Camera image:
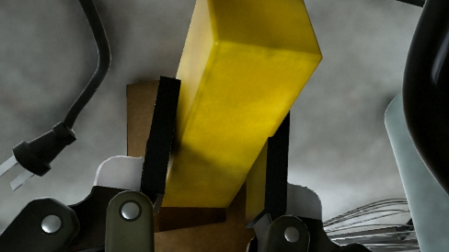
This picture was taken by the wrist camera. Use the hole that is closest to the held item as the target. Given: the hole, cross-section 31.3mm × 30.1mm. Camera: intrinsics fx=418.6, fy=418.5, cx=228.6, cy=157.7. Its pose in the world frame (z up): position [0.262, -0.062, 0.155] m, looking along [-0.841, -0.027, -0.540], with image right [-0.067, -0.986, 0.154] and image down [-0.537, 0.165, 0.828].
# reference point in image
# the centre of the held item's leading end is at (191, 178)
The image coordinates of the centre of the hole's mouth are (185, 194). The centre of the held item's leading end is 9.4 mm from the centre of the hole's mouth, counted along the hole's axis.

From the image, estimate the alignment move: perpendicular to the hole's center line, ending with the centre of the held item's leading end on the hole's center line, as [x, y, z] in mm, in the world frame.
[0.0, 4.2, 1.9]

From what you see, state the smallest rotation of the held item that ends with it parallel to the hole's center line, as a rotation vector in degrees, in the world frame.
[0, 1, 21]

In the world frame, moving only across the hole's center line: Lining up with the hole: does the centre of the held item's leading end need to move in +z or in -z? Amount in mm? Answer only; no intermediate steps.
+z, 1.9 mm

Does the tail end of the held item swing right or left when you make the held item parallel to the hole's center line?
left

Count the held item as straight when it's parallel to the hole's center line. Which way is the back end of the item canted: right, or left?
It's canted right.

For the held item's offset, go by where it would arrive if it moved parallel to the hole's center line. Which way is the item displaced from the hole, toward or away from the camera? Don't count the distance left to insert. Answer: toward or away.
away

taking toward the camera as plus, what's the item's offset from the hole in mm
-1.2 mm

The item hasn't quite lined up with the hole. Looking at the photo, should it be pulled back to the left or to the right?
It should be pulled back to the left.

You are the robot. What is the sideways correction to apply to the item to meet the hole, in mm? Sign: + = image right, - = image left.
-4.4 mm

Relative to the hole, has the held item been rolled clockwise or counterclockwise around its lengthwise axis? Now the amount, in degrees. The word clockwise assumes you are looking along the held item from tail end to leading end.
0°

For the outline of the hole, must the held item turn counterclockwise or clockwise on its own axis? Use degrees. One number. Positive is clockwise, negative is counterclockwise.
0

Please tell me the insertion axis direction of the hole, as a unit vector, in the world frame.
[-1.00, 0.00, 0.00]
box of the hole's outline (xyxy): [147, 159, 226, 233]
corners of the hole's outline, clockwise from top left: (147, 170), (217, 159), (226, 221), (149, 233)
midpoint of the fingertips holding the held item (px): (220, 104)
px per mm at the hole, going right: 2.4
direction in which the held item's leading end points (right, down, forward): [-0.29, 0.54, 0.79]
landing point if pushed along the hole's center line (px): (194, 189)
